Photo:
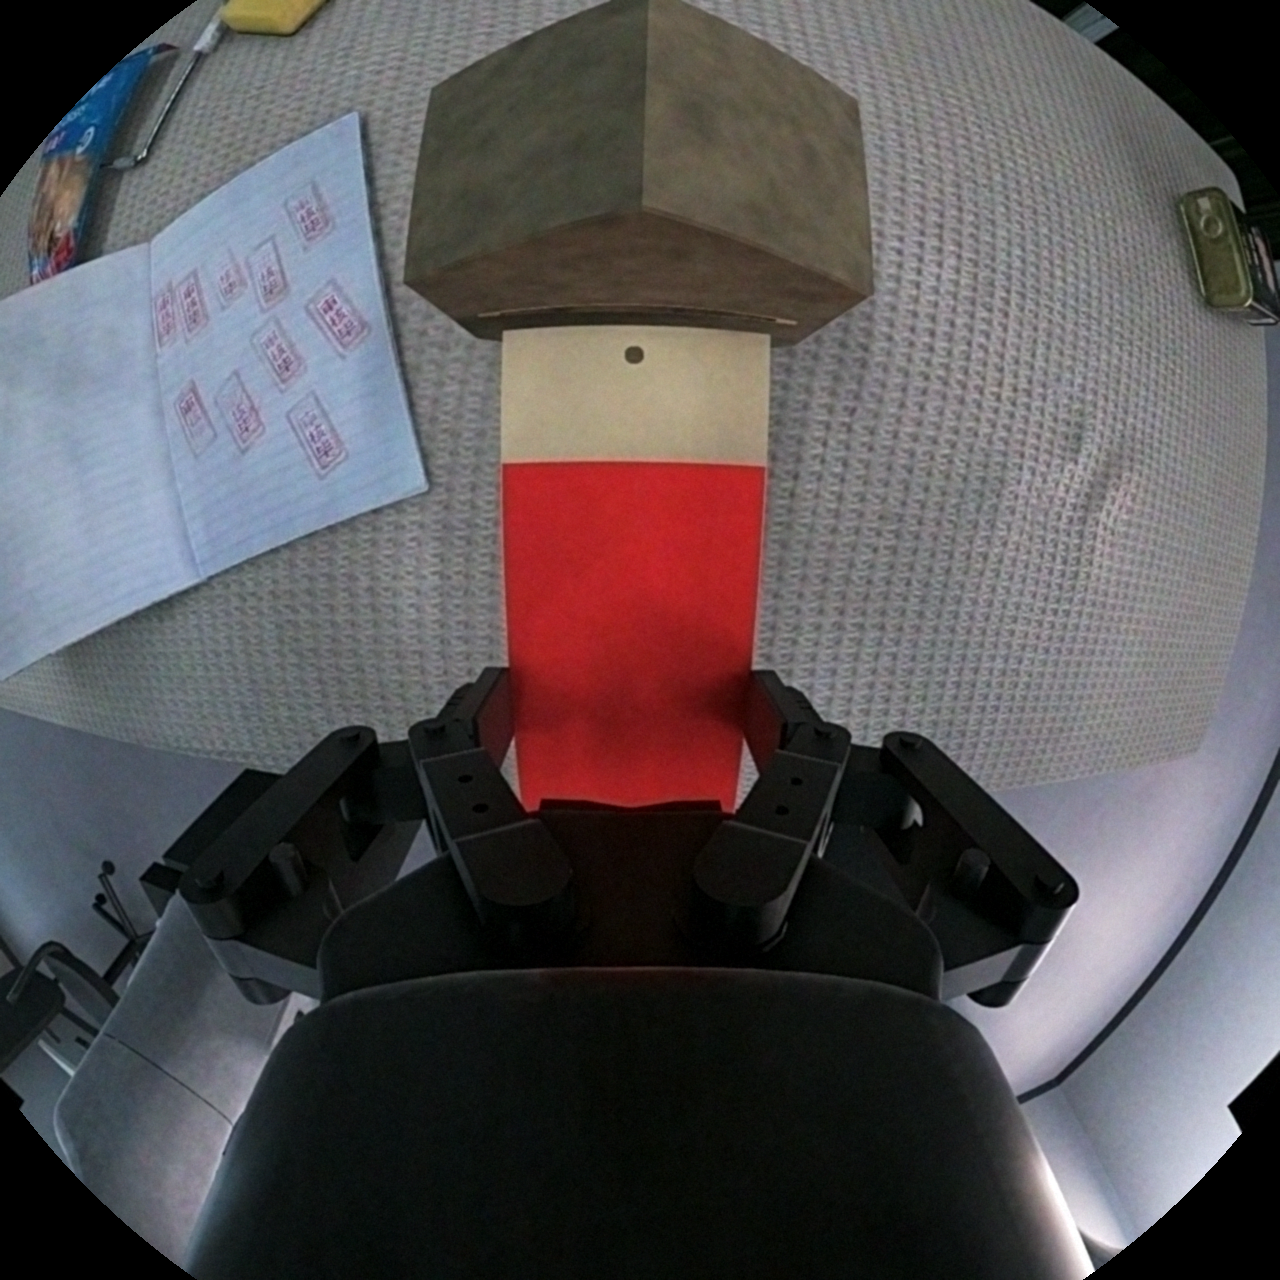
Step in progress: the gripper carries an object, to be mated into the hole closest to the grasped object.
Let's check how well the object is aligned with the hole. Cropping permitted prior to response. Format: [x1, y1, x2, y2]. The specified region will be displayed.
[370, 200, 1060, 890]
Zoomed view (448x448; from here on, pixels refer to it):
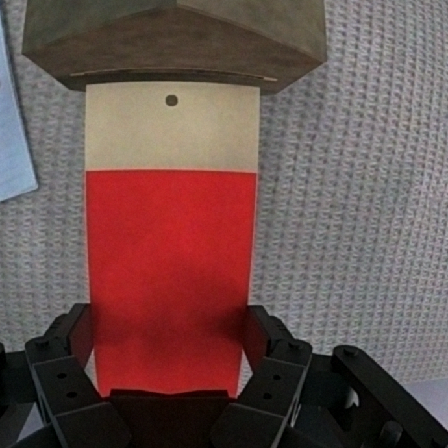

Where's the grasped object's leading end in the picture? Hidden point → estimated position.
(173, 81)

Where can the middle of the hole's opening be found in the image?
(173, 70)

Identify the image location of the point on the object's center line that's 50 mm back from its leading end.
(170, 203)

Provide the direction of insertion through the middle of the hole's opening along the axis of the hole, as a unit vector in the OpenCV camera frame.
[0.02, -0.95, -0.32]

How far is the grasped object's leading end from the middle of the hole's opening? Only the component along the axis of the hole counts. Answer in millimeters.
5.3 mm

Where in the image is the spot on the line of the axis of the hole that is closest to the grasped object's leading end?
(173, 82)

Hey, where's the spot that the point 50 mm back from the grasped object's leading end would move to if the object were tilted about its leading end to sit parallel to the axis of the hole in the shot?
(170, 203)

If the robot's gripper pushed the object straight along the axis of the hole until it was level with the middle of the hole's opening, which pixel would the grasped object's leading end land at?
(173, 69)

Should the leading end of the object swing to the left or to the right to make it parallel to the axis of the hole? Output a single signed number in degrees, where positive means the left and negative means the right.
0

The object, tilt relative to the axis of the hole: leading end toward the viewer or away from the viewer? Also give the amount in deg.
0°

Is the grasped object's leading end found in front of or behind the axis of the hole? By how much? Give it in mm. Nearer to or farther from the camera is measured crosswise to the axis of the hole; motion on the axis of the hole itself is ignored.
in front, 1.6 mm

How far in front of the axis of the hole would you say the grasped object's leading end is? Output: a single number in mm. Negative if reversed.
1.6
